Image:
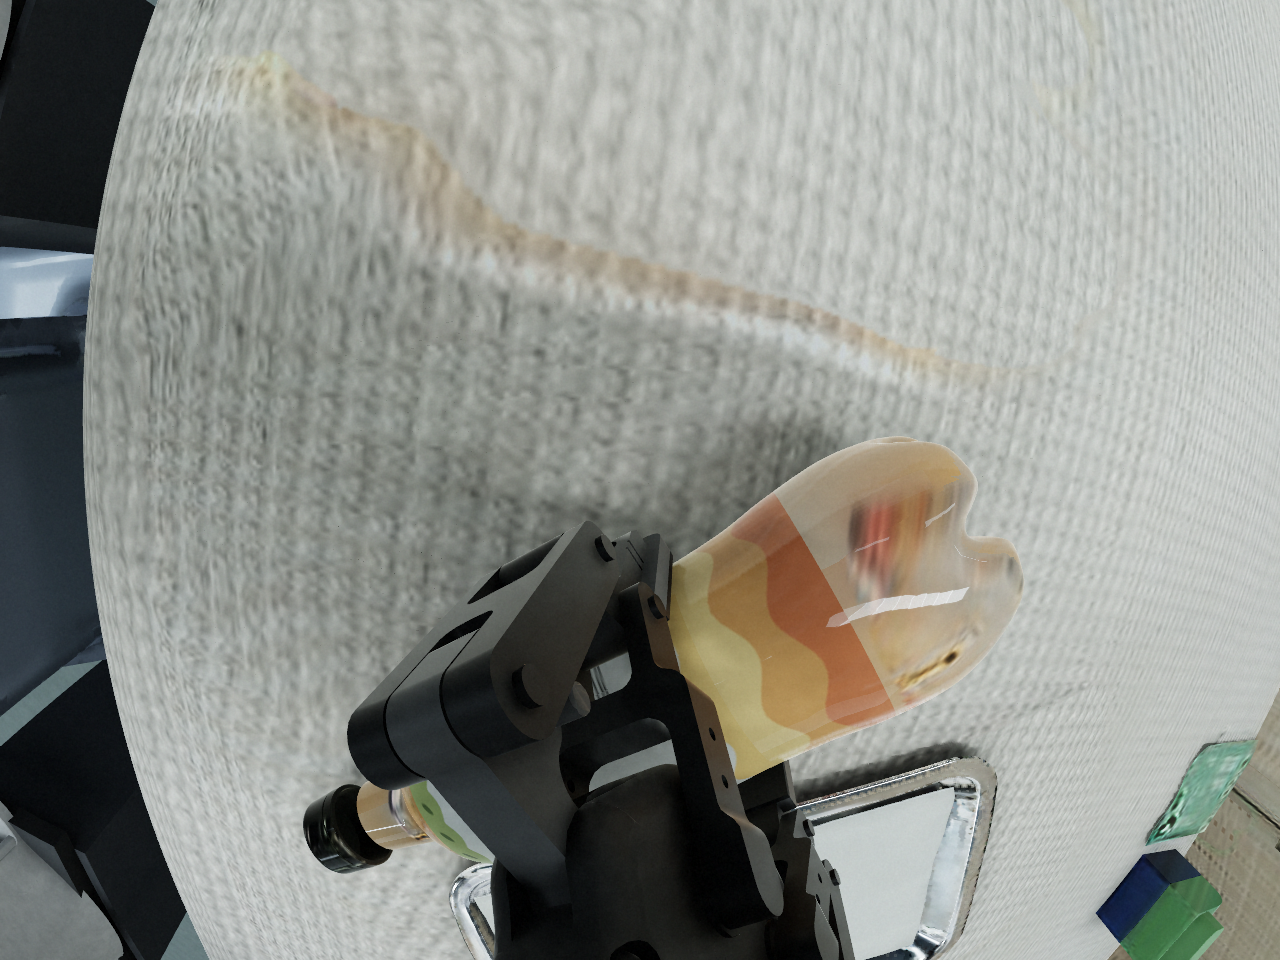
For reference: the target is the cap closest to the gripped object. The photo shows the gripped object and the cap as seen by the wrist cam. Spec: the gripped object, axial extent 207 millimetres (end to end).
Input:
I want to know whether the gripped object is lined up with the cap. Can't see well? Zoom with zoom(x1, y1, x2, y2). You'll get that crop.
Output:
zoom(260, 740, 450, 930)
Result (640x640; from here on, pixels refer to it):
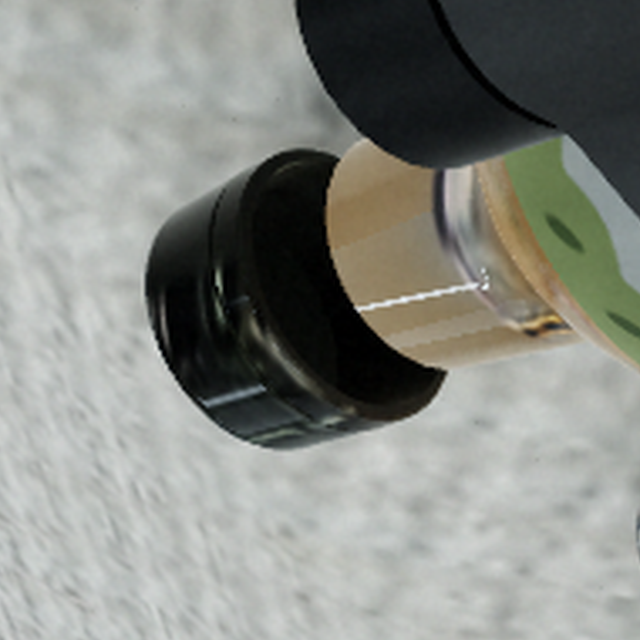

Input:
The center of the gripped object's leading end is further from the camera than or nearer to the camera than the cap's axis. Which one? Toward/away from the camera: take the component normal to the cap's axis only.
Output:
Nearer

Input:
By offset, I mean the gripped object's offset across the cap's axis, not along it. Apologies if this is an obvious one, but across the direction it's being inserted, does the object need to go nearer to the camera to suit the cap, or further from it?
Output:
further

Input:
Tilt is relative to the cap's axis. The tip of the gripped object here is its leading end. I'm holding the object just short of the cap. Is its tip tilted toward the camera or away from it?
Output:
Away from the camera.

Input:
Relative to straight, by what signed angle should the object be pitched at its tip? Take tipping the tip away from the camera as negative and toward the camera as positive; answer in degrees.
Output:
+6°

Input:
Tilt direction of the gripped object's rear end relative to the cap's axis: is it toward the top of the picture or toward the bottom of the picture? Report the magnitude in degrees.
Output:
2 degrees down

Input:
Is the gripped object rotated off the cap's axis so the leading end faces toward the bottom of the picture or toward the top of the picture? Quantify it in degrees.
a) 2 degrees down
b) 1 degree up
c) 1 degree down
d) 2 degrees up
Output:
d
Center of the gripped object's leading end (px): (422, 250)
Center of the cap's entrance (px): (351, 282)
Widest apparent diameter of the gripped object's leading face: 252 px
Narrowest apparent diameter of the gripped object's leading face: 166 px
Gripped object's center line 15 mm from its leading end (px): (520, 213)
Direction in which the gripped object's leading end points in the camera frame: [-0.85, 0.51, 0.15]

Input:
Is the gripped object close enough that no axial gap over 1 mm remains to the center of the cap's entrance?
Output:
No
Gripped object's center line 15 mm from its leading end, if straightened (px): (526, 204)
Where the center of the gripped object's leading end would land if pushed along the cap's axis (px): (340, 285)
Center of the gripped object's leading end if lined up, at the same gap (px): (432, 246)
